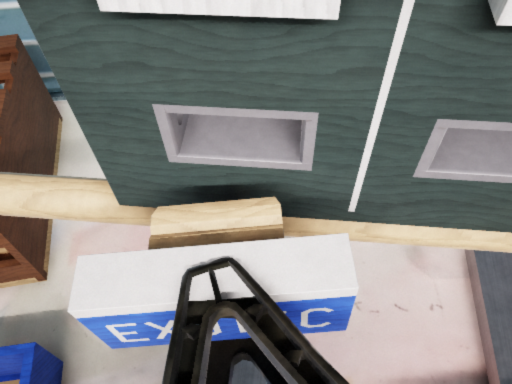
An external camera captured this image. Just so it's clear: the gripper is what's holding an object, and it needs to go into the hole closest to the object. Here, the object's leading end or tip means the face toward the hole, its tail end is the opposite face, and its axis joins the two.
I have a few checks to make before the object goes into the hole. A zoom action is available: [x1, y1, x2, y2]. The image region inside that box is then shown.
[70, 74, 380, 384]
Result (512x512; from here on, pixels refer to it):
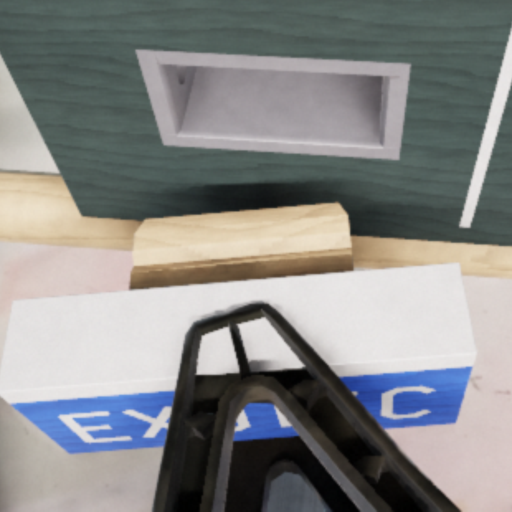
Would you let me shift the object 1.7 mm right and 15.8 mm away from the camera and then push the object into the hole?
Not yet. That move goes the wrong way. Tilt the object's tail end 9° left, pivoting on its leading end. Turn it 3° clockwise, as seen from its tail end. Move the object 1.7 mm right and 15.8 mm towards the camera. Then push it straight in.
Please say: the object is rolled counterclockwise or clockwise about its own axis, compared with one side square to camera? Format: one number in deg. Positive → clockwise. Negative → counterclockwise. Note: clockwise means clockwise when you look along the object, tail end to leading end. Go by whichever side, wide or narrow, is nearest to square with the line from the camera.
-7
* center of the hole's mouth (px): [276, 107]
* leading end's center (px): [246, 231]
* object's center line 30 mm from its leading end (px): [248, 376]
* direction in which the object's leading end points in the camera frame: [-0.06, -0.82, 0.57]
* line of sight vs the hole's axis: 50°
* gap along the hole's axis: 19.3 mm
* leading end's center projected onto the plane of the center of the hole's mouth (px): [260, 154]
